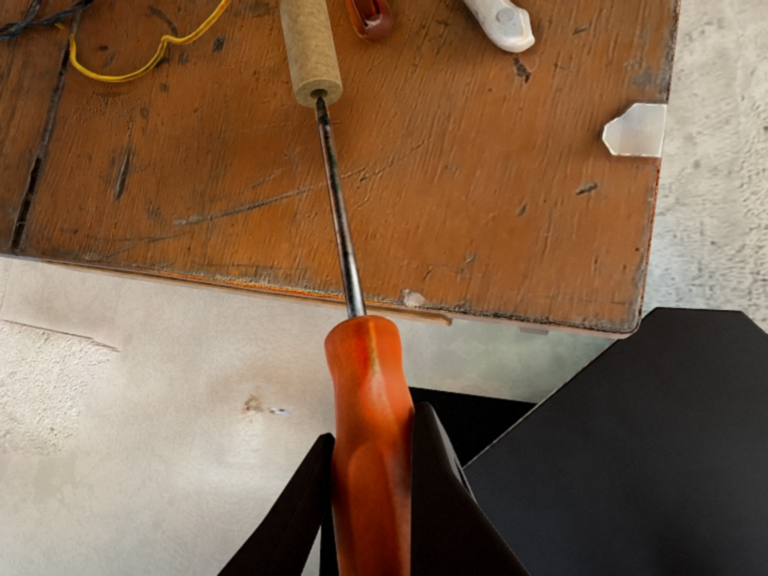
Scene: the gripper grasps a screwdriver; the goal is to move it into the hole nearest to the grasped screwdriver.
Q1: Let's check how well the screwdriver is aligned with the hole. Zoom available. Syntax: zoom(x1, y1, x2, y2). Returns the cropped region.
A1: zoom(280, 70, 380, 170)
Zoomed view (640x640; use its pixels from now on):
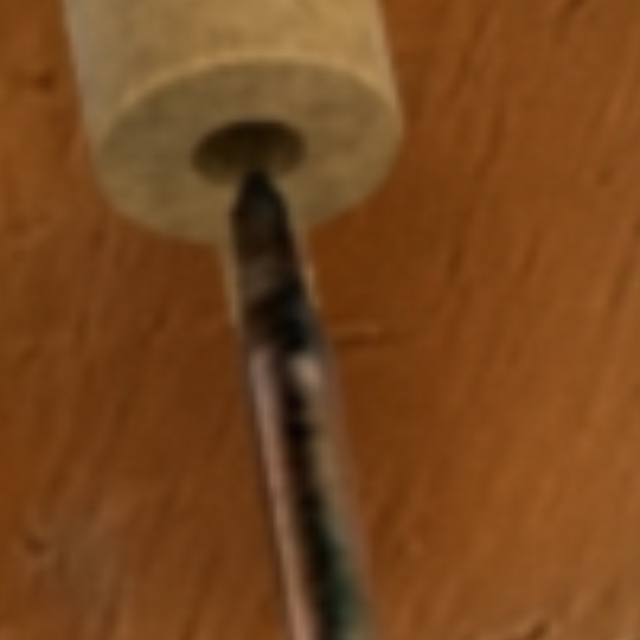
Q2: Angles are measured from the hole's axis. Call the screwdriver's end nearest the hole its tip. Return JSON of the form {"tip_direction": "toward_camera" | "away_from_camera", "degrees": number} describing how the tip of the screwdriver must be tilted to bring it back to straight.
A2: {"tip_direction": "toward_camera", "degrees": 21}
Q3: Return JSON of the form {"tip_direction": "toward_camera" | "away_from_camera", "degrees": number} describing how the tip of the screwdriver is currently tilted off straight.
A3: {"tip_direction": "away_from_camera", "degrees": 21}
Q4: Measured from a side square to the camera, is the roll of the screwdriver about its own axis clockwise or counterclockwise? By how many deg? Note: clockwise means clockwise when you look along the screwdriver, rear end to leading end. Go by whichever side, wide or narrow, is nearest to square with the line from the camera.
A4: Unclear from this view: probably between 0° and 29° counterclockwise. A closer look or another angle would help.
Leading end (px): (255, 176)
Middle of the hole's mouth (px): (249, 154)
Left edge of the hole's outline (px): (192, 163)
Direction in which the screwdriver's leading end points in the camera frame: [-0.17, -0.81, 0.56]
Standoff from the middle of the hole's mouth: 0.0014 m
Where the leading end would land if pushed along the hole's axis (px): (251, 156)
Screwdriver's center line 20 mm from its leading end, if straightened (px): (309, 471)
